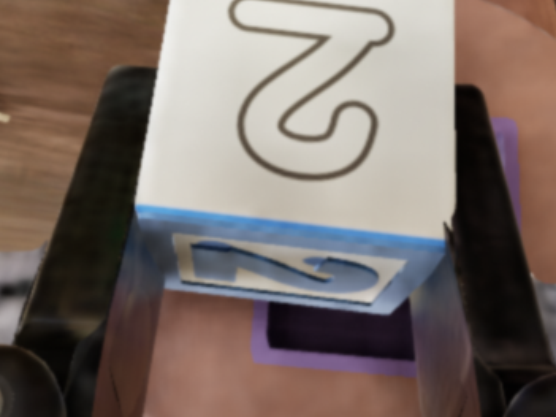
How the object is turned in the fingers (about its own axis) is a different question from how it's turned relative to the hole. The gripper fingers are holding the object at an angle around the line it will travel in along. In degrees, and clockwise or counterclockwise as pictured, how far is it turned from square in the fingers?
2 degrees, clockwise

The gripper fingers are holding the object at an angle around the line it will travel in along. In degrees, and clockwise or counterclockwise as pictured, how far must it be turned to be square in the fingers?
2 degrees, counterclockwise

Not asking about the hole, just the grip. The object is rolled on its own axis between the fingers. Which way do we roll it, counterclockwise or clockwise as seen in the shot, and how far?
Counterclockwise, 2°

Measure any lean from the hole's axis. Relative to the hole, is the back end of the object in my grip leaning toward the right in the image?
Yes

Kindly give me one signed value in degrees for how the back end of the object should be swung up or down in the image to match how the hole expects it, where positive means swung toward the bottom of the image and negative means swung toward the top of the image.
+5°

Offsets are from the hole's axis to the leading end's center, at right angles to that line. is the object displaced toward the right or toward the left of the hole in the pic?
toward the left

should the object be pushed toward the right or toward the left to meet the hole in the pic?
toward the right

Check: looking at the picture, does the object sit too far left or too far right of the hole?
Too far left

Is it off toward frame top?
Yes

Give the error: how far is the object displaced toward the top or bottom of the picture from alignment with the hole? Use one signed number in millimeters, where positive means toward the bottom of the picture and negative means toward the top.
-5.5 mm
